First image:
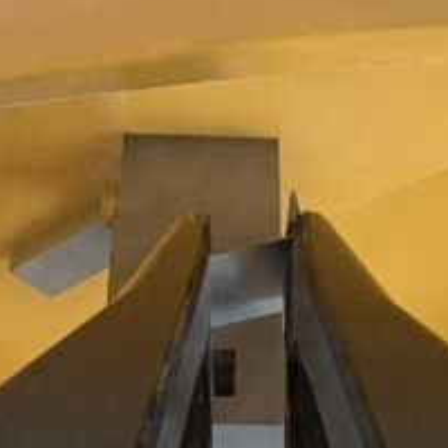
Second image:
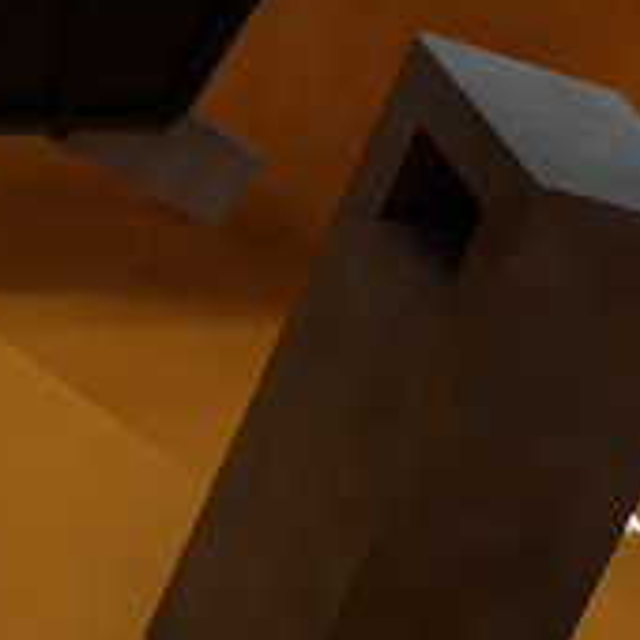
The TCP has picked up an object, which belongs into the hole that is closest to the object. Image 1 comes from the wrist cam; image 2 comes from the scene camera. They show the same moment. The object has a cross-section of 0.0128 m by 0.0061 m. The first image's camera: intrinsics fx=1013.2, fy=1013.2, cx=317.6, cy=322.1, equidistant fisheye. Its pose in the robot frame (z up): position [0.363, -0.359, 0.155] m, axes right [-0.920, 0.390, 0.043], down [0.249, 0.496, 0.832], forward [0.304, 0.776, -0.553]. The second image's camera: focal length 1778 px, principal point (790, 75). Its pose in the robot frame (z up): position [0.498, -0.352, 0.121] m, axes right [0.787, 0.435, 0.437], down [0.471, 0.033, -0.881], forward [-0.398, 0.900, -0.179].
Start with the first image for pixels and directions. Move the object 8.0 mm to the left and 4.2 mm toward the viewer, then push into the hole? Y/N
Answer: No. Tilt the object's rear end 15.1° away from the viewer, pivoting on its leading end. Roll it 14.7° clockwise, as seen from its rear end. Then make that move, and guide it straight in.
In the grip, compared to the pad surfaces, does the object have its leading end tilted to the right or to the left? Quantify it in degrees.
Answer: Left, 0.1°
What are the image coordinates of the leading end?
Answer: (244, 298)
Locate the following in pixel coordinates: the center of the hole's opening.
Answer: (186, 371)
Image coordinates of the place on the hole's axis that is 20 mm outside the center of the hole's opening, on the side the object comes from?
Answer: (187, 295)
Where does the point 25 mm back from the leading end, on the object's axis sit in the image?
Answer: (249, 227)
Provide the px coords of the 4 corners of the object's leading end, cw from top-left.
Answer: (196, 289), (282, 269), (293, 308), (206, 328)
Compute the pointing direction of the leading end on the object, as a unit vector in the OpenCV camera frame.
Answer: [-0.09, 0.32, 0.94]
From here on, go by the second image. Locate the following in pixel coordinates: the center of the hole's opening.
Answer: (428, 214)
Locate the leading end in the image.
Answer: (205, 169)
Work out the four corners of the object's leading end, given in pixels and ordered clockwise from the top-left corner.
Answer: (194, 115), (263, 152), (217, 227), (151, 184)
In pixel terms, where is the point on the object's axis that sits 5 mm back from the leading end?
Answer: (148, 139)
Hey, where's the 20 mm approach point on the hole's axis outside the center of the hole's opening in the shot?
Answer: (166, 150)
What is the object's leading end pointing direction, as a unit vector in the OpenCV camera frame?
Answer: [0.61, 0.47, 0.64]
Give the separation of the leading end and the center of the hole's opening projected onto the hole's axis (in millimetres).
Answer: 13.9 mm
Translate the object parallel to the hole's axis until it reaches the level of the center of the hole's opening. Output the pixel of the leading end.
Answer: (376, 210)
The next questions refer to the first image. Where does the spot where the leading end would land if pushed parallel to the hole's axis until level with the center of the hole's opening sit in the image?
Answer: (239, 350)
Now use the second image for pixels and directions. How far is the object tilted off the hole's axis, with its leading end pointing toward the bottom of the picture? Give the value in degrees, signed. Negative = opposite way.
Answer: 13.2
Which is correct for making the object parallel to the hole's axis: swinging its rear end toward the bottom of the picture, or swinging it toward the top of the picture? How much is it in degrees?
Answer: Down, 13.2°
